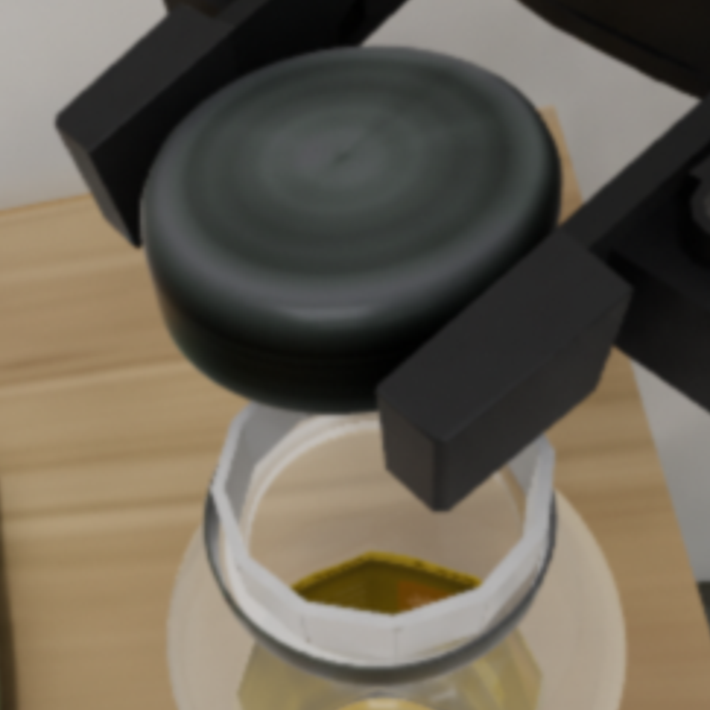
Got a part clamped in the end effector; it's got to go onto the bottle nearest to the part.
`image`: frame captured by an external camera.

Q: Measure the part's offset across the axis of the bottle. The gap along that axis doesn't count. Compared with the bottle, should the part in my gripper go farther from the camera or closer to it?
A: It should go closer to the camera.
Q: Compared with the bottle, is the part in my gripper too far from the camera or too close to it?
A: It's too far from the camera.
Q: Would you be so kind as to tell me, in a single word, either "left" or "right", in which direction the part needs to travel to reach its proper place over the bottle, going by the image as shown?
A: right
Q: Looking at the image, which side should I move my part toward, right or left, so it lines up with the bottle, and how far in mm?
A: Right, 2.2 mm
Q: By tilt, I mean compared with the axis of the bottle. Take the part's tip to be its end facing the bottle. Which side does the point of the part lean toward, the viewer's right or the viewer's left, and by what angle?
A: The viewer's left, 2°
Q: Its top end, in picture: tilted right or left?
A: right
